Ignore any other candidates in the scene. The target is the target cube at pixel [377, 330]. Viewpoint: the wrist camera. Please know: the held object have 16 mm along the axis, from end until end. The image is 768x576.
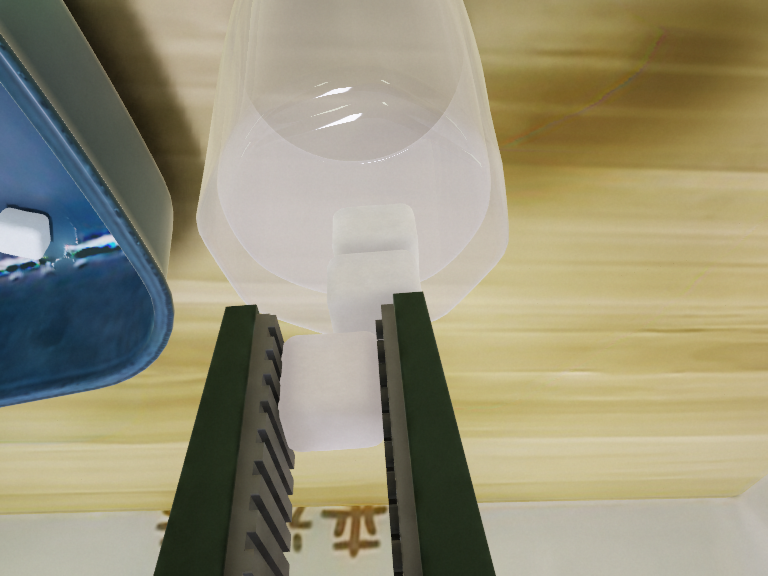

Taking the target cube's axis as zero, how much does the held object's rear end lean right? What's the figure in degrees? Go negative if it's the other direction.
1

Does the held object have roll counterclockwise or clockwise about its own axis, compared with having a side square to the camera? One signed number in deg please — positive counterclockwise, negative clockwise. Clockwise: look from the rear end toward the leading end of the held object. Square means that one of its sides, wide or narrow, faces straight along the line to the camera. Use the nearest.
4

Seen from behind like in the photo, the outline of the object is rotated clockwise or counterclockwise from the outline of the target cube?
clockwise

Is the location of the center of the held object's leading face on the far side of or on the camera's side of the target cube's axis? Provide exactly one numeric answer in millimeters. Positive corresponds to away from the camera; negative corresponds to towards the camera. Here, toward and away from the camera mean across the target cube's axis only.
1.6

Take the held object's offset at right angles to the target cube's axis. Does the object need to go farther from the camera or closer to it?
Closer to the camera, by 1.6 mm.

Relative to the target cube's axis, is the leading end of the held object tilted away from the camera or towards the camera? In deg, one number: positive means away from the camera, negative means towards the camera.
-3

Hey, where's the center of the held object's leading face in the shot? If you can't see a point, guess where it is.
(333, 348)

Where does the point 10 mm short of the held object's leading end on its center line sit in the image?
(333, 400)

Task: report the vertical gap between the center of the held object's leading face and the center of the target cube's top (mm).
2.5

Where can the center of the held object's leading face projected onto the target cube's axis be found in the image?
(378, 341)

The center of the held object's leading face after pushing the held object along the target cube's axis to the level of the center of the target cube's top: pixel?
(333, 337)
